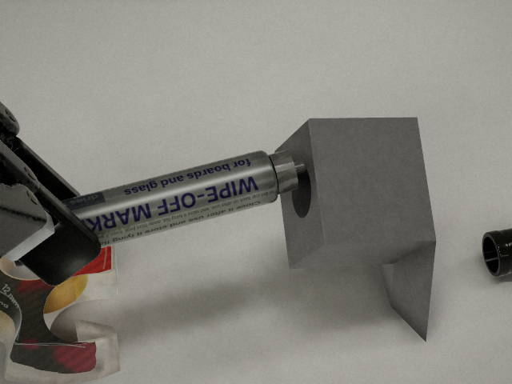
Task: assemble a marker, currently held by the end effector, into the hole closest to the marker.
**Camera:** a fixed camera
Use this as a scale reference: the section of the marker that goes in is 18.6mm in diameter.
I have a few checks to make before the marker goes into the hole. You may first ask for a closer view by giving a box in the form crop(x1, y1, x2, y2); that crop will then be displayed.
crop(90, 60, 380, 350)
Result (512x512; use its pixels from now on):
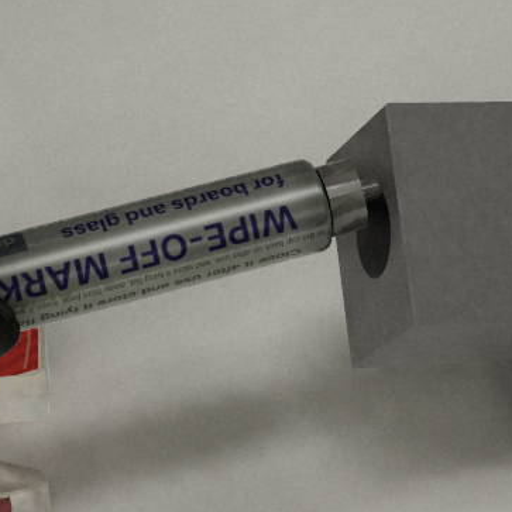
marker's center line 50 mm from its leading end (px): (138, 249)
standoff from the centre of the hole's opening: 0.15 cm

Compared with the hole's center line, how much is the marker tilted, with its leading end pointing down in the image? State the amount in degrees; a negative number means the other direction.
-13

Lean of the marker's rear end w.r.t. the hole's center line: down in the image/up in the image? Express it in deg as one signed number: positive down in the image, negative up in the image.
13

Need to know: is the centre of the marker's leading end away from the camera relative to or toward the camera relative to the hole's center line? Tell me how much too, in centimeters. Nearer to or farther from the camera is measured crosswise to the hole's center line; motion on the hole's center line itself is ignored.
toward, 0.95 cm

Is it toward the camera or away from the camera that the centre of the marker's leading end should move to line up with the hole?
away
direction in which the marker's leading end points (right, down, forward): [0.94, -0.25, 0.23]

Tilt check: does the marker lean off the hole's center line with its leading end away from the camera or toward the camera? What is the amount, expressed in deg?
toward, 5°

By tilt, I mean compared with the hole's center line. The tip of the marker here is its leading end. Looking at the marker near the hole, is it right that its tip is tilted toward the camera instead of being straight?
Yes
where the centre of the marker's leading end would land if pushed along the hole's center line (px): (389, 185)

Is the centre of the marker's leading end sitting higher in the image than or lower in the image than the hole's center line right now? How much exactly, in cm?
higher, 0.88 cm
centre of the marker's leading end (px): (382, 186)
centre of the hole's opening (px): (373, 230)
